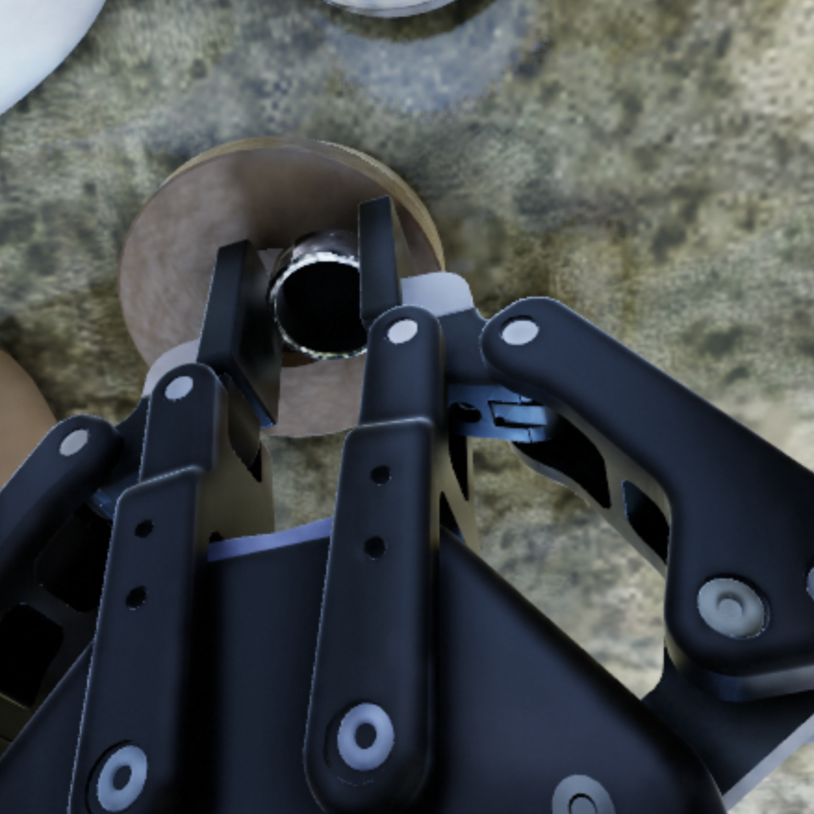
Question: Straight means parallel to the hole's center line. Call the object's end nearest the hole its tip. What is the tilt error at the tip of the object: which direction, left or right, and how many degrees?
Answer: Left, 3°

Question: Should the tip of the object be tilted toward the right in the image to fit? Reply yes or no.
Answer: yes

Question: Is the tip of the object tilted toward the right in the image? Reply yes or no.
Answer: no

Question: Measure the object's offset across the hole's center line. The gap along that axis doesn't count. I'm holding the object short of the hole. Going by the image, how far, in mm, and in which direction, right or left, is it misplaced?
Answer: 10.1 mm, right

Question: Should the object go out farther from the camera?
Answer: Yes

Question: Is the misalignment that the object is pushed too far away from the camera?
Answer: No

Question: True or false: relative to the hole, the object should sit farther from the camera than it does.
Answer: True
